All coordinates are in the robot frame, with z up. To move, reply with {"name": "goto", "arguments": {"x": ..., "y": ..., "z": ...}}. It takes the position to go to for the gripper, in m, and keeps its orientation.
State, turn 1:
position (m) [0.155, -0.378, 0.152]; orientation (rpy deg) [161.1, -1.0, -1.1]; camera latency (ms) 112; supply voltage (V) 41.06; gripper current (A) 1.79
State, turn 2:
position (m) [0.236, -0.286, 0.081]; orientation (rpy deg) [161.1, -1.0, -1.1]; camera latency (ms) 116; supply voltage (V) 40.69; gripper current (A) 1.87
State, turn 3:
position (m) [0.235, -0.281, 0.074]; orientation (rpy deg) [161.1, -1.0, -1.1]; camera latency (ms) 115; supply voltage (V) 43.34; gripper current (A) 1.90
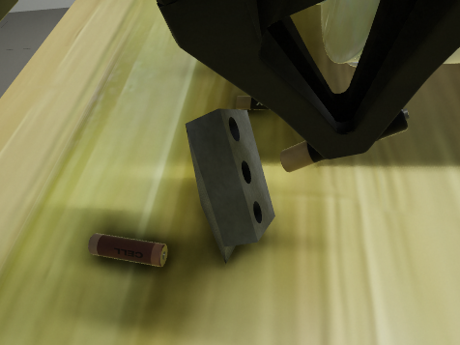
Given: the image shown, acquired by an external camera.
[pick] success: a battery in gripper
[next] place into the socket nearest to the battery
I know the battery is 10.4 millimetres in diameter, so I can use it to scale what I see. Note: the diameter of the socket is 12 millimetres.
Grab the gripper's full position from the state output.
[0.235, -0.281, 0.074]
